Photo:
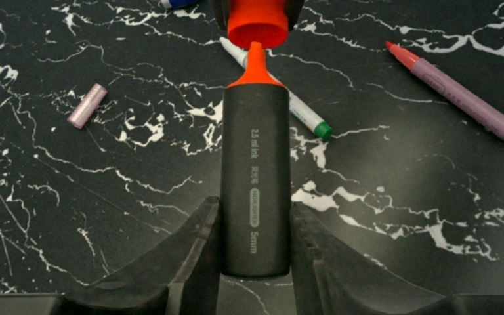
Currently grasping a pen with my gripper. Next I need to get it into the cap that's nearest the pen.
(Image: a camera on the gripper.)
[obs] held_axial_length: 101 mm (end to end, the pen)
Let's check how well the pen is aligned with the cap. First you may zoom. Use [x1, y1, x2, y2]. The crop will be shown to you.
[190, 10, 290, 110]
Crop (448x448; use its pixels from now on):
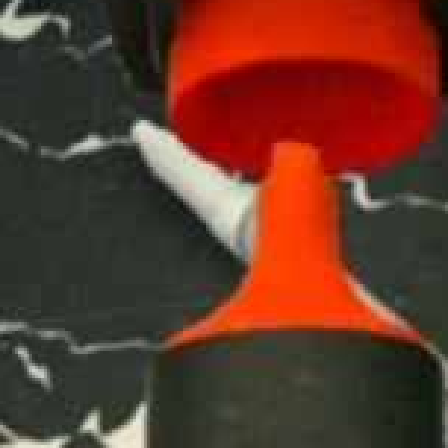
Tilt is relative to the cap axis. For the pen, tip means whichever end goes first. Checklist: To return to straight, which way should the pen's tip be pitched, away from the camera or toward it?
The tip should be pitched 5° away from the camera.
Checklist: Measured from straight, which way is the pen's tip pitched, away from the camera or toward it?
The tip is pitched 5° toward the camera.
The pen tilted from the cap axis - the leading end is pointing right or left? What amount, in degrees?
Left, 1°
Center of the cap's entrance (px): (302, 119)
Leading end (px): (296, 141)
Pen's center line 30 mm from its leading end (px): (294, 401)
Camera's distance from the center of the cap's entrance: 18.5 cm
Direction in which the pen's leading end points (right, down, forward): [0.01, -0.92, 0.39]
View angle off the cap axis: 45°
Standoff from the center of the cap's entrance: 0.28 cm
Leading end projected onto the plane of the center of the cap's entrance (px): (296, 120)
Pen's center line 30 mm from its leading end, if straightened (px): (288, 386)
